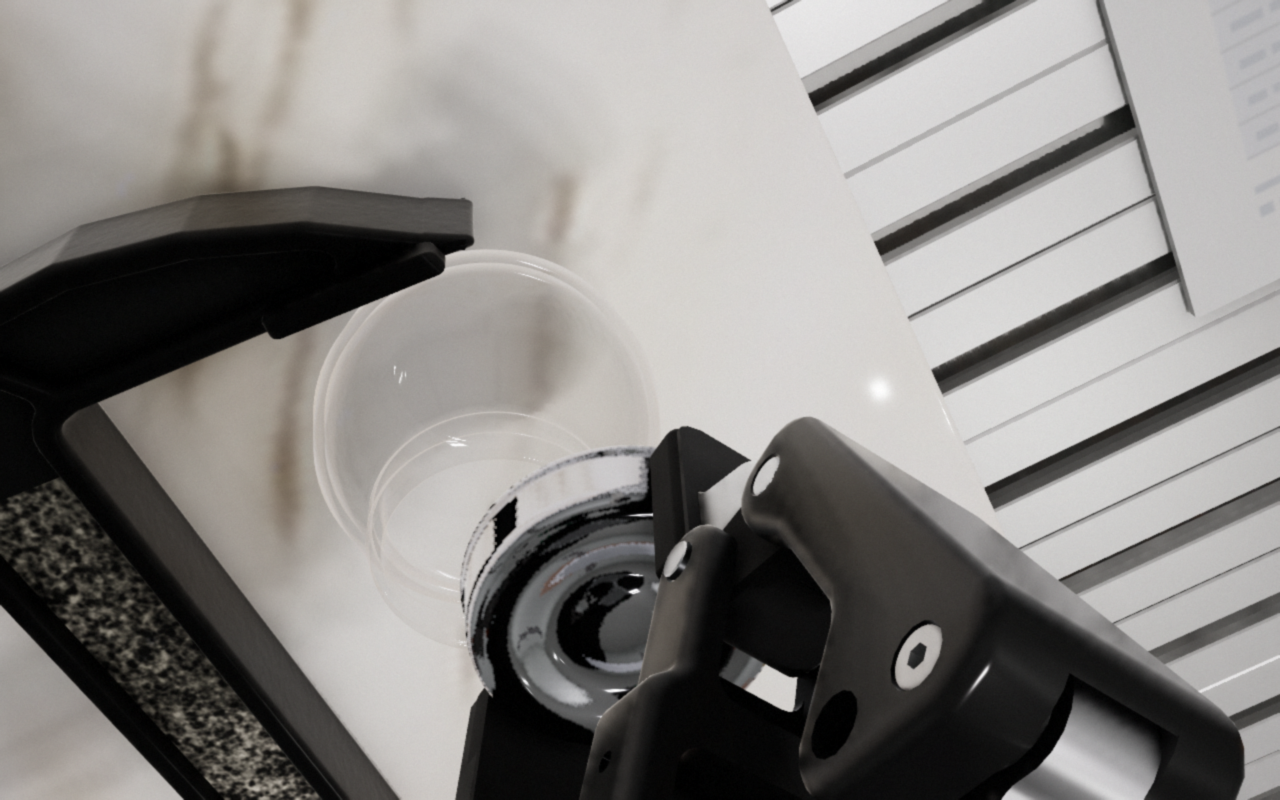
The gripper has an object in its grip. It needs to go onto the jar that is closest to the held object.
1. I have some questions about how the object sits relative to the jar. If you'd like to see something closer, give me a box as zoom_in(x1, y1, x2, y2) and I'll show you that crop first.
zoom_in(70, 100, 760, 790)
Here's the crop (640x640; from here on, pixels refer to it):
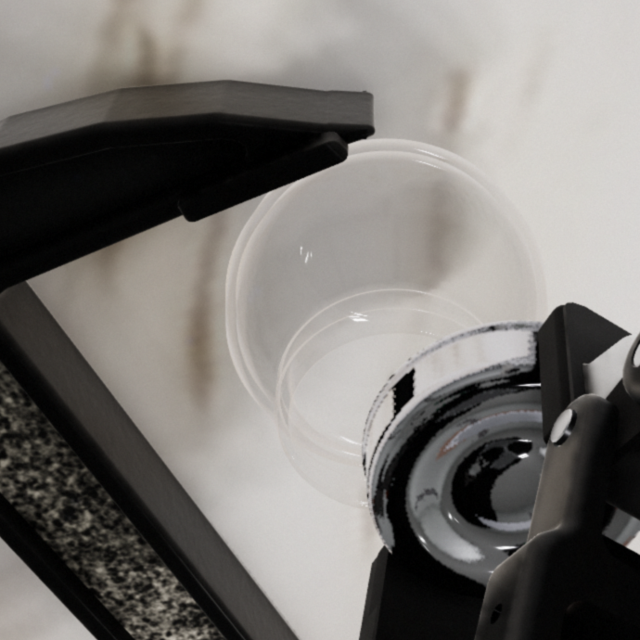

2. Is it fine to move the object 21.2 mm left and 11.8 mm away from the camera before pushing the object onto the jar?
Yes. It's already straight, so go ahead.

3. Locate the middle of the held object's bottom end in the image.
(507, 443)

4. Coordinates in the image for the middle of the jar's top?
(395, 424)

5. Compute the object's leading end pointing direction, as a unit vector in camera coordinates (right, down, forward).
[-0.14, -0.48, 0.87]

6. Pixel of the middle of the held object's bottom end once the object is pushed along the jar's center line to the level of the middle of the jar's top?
(493, 364)
